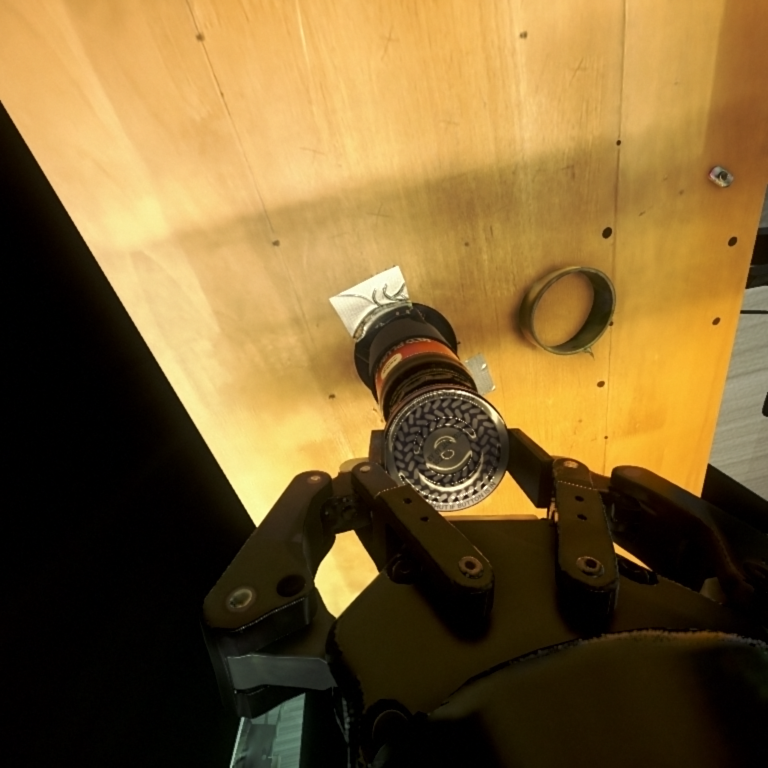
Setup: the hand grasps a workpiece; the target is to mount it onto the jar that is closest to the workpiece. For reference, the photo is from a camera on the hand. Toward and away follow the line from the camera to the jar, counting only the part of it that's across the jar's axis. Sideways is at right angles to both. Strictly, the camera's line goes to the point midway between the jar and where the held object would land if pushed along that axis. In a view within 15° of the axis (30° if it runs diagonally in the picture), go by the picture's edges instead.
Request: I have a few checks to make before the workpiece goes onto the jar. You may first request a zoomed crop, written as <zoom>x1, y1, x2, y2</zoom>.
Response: <zoom>290, 340, 500, 550</zoom>
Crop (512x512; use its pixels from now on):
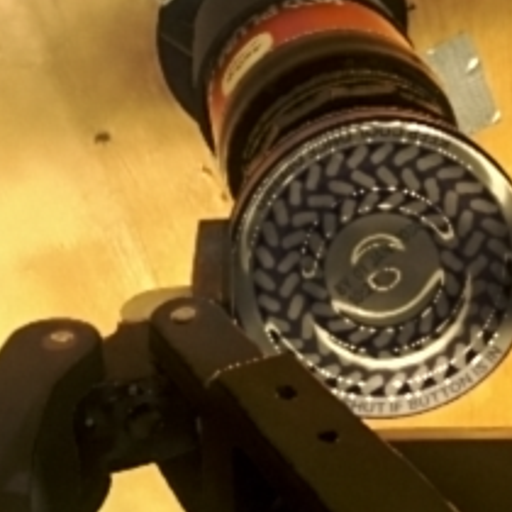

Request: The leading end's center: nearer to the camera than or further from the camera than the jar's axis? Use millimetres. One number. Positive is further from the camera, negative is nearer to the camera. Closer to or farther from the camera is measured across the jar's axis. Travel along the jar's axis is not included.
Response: -6.5

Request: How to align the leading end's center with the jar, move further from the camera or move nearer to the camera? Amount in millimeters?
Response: 6.5 mm further

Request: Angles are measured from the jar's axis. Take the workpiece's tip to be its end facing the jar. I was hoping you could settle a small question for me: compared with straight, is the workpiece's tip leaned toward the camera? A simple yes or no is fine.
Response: No

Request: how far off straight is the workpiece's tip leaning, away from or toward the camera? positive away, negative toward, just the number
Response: +17.3°

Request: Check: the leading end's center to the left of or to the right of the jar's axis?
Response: Left

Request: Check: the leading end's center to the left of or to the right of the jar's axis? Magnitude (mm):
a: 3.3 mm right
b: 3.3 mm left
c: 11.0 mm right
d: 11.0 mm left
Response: b

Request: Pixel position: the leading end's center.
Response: [374, 257]

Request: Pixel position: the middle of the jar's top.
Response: [361, 196]

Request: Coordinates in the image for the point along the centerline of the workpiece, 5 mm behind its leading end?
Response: [379, 265]

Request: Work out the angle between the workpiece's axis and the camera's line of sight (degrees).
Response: 20.5

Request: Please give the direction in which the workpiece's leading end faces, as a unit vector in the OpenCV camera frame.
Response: [-0.01, -0.10, 0.99]

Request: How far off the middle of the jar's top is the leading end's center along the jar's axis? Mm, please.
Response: 33.9 mm

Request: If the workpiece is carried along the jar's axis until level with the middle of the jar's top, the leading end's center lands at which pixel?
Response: [340, 182]

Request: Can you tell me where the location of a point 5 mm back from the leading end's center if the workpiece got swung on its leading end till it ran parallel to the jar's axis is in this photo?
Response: [380, 271]

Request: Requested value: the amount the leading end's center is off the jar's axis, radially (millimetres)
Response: 7.3
